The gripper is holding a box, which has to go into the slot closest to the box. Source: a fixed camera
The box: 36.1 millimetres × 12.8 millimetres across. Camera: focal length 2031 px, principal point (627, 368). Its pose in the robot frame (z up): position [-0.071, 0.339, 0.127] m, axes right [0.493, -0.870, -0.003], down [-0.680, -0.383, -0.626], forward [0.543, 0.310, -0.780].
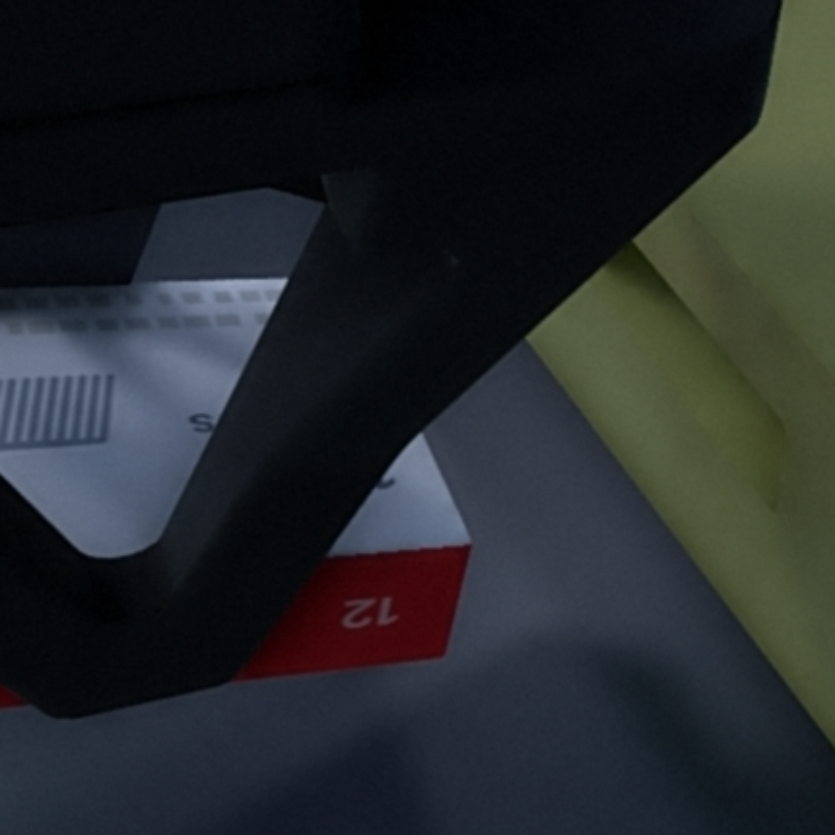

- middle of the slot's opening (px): (665, 330)
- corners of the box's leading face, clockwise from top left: (351, 274), (475, 543), (446, 661), (331, 386)
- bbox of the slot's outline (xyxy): [560, 153, 785, 517]
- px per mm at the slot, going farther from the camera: 3.9
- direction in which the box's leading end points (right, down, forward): [0.91, -0.05, 0.42]
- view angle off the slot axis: 69.5 degrees
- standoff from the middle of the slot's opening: 27.2 mm
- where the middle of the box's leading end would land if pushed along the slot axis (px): (665, 329)
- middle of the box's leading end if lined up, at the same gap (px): (397, 459)

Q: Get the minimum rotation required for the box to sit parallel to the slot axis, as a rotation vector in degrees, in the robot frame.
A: [-9, -16, 13]

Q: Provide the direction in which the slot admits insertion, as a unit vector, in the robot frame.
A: [0.88, -0.48, 0.00]

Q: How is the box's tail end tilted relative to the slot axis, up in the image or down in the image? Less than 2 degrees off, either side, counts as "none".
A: up

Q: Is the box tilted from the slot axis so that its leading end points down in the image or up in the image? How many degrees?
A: 20.6 degrees down

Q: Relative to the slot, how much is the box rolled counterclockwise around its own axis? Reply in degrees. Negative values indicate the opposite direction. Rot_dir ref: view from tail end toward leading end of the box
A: +8.3

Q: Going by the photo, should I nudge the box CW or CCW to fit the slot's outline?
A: Nudge it 8.3° CW.

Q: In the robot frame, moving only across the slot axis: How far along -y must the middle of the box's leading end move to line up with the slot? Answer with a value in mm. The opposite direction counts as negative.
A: 0.0

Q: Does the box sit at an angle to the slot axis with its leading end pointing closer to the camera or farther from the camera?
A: farther
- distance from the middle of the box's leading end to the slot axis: 0.3 mm
